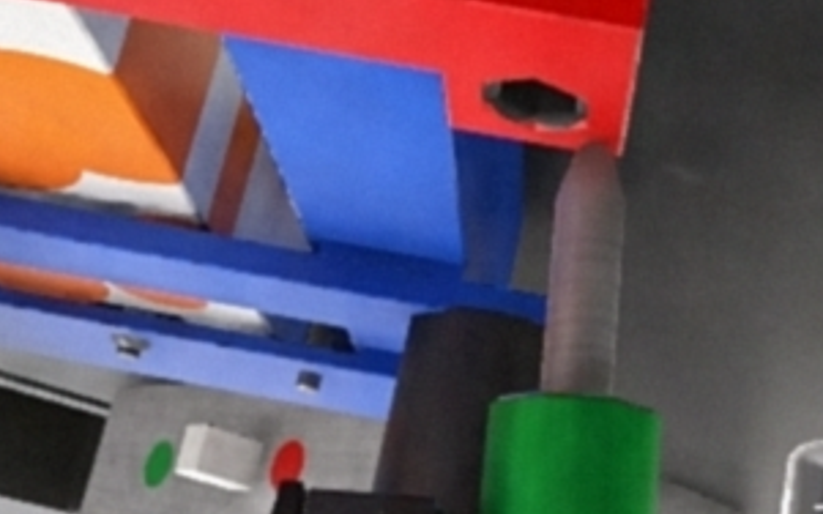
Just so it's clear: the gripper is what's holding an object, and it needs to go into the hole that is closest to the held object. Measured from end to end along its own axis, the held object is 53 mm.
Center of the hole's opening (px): (534, 105)
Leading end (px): (594, 146)
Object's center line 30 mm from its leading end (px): (569, 481)
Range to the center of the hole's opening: 12.0 cm
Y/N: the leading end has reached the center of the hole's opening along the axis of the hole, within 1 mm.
Yes
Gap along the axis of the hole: 0.6 mm
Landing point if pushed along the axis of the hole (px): (595, 140)
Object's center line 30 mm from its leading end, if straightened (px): (531, 476)
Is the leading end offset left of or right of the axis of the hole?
Right
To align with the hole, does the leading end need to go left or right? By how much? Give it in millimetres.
Left, 5.9 mm
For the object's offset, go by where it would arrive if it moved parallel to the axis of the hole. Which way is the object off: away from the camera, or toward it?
away
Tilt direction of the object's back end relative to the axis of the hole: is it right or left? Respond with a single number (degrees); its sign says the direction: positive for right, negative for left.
+6.0
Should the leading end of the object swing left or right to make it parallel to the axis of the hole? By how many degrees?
Right, 6.0°
